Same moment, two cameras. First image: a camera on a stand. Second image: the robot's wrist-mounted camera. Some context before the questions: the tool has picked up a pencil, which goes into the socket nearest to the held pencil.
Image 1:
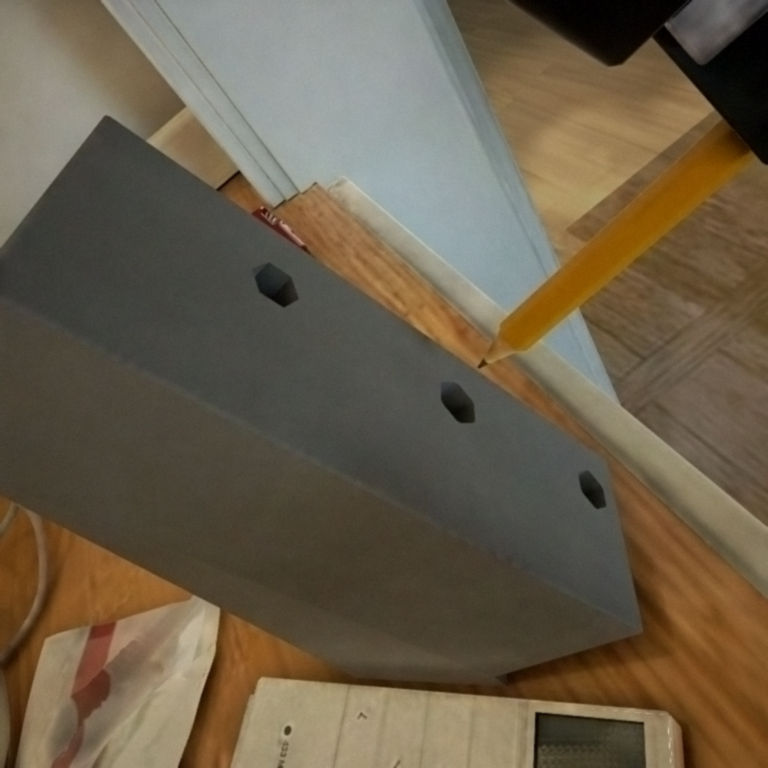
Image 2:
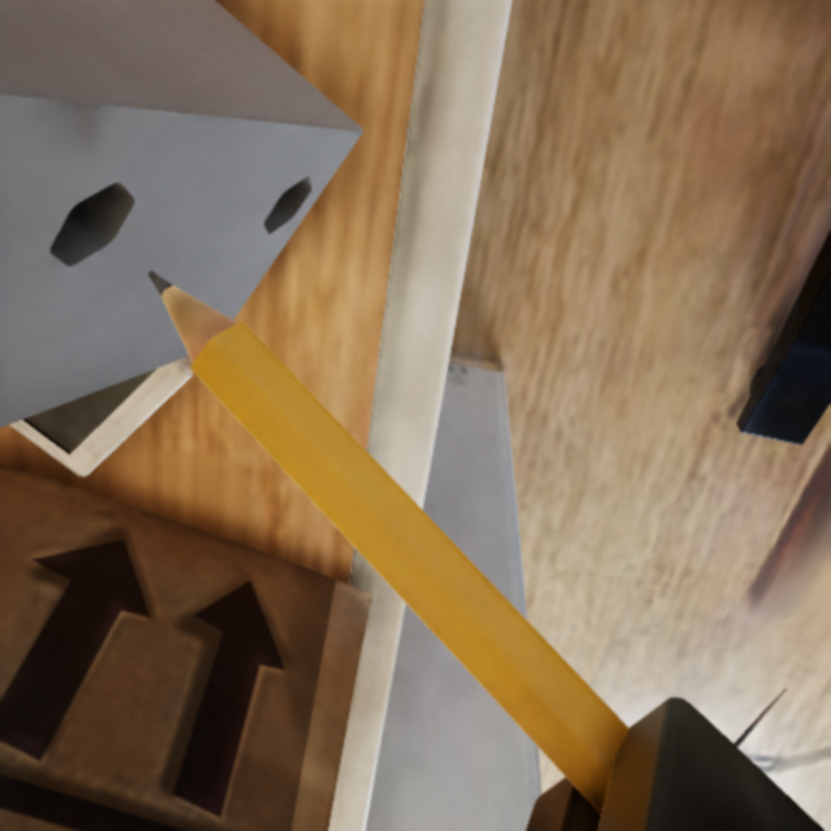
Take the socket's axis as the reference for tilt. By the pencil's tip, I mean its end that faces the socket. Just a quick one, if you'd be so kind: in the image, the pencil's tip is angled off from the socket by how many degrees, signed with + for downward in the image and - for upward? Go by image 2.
-5°
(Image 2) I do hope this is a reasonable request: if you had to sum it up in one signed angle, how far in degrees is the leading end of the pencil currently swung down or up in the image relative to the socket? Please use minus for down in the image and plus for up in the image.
+5°
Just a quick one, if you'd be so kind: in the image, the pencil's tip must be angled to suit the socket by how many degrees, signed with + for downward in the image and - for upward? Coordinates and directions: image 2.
+5°
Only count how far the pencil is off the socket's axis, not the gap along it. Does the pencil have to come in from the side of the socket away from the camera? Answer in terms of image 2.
No
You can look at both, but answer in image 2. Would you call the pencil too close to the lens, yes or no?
Yes
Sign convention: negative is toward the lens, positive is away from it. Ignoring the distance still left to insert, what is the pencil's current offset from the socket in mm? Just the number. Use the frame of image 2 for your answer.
-3.9
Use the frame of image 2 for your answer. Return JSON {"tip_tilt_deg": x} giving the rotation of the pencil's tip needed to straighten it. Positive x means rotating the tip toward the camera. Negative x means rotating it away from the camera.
{"tip_tilt_deg": 7}
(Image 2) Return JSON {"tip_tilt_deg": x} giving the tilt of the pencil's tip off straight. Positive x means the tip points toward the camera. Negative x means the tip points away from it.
{"tip_tilt_deg": -7}
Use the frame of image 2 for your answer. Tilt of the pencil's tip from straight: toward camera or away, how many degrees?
Away, 7°
